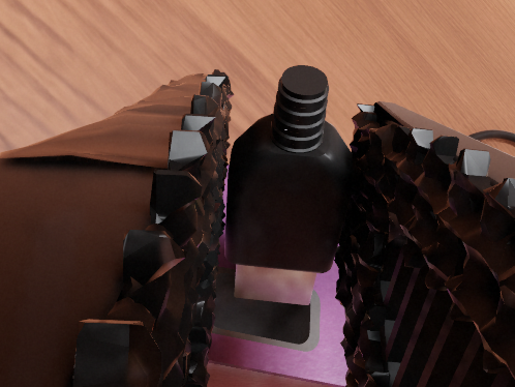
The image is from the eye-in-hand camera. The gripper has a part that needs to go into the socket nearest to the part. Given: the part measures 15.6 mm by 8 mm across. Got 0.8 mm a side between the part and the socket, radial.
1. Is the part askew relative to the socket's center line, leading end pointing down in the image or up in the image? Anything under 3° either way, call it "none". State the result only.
down

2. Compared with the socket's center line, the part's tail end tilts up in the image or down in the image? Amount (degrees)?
up, 8°

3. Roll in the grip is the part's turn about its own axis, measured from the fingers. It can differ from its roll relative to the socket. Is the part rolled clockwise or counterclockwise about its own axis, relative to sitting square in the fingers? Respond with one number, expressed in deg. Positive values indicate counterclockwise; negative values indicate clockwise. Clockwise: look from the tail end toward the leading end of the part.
-2

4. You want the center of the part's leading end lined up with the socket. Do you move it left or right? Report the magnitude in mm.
left, 0.5 mm

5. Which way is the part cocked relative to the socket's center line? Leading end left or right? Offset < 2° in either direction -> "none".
right

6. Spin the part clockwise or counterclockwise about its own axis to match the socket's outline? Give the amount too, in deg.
counterclockwise, 1°

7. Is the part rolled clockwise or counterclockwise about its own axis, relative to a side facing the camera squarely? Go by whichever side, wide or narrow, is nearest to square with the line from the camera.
counterclockwise

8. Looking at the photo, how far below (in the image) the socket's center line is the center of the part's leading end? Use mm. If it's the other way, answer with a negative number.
-1.5

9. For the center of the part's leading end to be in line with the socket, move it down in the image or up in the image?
down
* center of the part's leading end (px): (272, 289)
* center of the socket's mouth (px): (261, 308)
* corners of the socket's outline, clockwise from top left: (213, 270), (311, 291), (309, 346), (206, 325)
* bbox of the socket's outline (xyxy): [206, 270, 311, 346]
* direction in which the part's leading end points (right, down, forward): [-0.03, 0.67, 0.75]
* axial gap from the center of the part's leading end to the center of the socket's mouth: 4.7 mm
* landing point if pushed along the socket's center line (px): (263, 299)
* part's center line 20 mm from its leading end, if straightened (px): (319, 232)
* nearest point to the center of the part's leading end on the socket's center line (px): (269, 297)
